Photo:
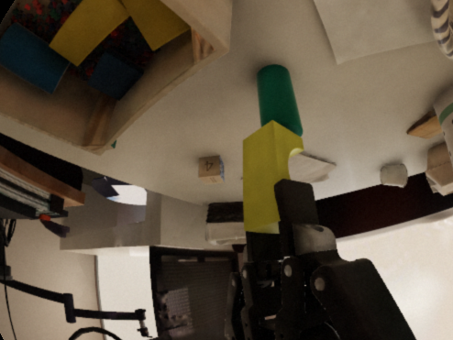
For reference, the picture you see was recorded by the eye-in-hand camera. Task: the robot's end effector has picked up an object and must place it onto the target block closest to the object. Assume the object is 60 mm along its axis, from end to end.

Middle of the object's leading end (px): (272, 139)
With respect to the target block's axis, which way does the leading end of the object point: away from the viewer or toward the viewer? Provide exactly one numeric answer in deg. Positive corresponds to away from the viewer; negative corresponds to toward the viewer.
4
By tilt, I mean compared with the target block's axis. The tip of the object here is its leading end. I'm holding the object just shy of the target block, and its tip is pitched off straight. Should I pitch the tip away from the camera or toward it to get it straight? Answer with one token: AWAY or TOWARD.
TOWARD
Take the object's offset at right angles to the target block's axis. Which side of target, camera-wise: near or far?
Near.
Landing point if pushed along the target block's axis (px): (271, 134)
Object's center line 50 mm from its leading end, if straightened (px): (282, 212)
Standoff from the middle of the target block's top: 3.4 mm
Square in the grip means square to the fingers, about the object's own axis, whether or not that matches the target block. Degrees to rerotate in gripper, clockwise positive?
-12°
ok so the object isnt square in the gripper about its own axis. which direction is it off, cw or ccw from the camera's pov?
cw
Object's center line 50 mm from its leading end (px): (278, 211)
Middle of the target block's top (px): (282, 135)
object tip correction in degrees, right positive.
-2
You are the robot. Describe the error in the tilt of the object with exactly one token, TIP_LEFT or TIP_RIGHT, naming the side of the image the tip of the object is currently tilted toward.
TIP_RIGHT
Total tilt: 5°
